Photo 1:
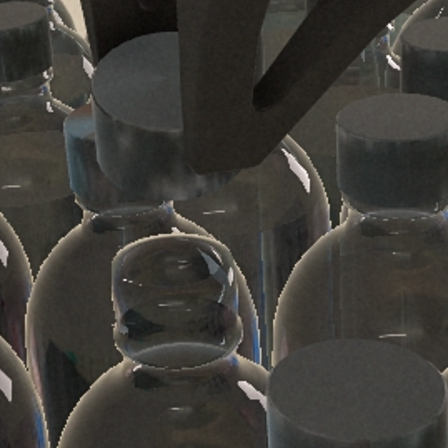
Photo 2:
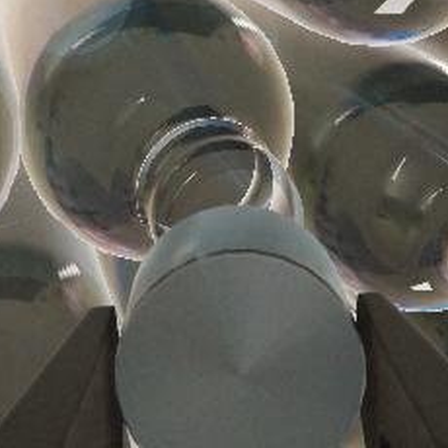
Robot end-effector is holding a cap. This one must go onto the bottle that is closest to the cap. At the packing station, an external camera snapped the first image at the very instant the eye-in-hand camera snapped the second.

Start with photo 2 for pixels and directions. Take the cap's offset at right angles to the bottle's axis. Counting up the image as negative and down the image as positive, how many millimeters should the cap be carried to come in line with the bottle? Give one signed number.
+2.7 mm
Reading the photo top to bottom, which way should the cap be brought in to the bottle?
Toward the bottom
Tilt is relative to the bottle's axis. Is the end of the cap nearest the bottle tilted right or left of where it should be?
right
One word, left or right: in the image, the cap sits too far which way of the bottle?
left
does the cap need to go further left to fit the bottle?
no
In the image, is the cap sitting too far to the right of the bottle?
No
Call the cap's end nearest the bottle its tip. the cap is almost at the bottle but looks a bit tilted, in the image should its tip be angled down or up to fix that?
its tip should be angled up.
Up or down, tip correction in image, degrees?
Up 7°
